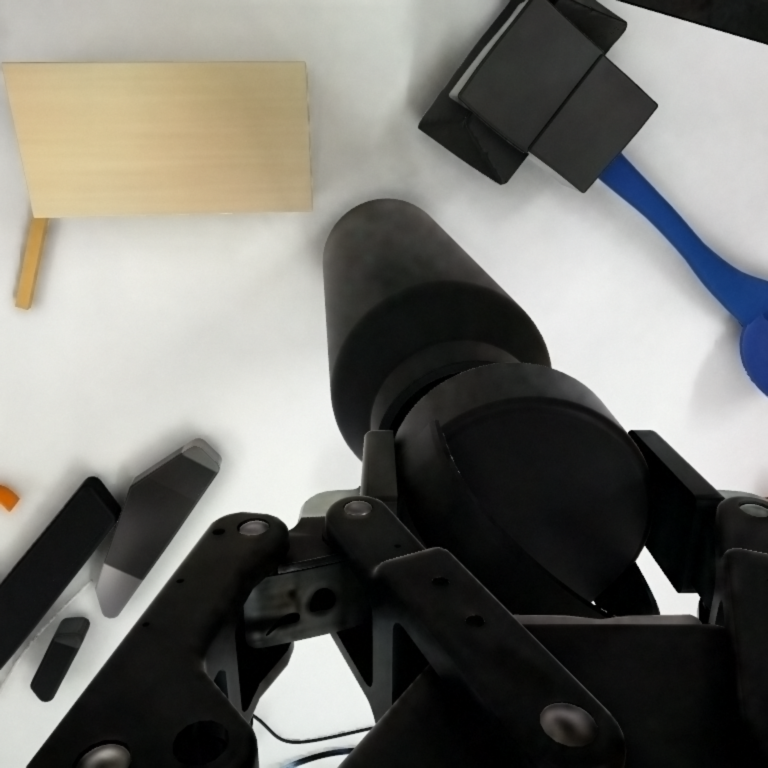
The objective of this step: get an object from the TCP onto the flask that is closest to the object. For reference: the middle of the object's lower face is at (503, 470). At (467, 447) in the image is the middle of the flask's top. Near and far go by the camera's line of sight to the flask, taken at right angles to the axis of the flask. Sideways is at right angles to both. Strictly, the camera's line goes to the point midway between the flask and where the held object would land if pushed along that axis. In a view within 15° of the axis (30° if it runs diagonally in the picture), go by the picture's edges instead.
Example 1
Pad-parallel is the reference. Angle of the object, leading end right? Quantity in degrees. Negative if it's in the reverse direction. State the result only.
0
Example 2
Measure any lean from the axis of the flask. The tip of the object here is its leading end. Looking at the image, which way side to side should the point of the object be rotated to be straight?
Left
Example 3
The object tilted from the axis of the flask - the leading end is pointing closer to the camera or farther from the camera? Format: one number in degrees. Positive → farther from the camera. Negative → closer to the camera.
3
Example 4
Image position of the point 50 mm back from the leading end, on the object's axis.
(553, 603)
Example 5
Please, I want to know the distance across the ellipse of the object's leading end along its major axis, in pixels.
235 px
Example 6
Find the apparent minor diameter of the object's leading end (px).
202 px
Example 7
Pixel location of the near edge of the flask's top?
(430, 370)
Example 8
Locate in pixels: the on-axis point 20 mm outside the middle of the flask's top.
(484, 485)
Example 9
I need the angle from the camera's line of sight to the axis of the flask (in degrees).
31°
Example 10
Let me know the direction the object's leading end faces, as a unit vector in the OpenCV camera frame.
[-0.02, -0.37, 0.93]
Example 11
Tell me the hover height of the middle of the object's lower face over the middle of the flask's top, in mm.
16 mm
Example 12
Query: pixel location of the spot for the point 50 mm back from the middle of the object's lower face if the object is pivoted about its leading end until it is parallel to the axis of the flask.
(573, 606)
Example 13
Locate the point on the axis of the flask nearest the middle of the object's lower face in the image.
(481, 478)
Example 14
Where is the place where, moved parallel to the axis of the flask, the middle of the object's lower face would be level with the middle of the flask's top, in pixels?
(488, 441)
